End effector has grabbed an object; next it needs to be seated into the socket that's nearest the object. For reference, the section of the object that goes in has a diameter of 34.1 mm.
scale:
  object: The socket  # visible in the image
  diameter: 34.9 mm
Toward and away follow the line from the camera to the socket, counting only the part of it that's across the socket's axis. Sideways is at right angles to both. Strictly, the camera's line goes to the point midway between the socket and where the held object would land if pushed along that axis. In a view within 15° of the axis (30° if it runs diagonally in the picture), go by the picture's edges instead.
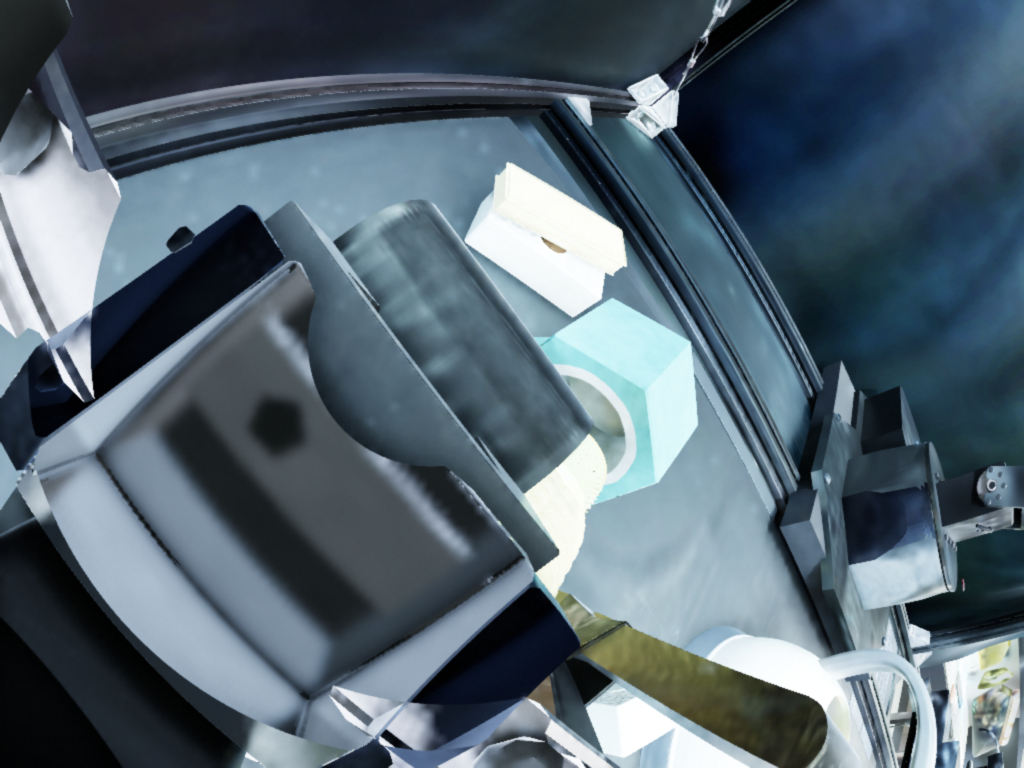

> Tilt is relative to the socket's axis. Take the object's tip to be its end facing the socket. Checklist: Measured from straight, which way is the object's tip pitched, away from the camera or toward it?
The tip is pitched 4° away from the camera.
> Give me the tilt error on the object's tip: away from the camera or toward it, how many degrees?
Away from the camera, 4°
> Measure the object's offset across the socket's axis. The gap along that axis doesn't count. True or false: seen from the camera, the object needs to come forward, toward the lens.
False
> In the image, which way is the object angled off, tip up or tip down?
Tip up
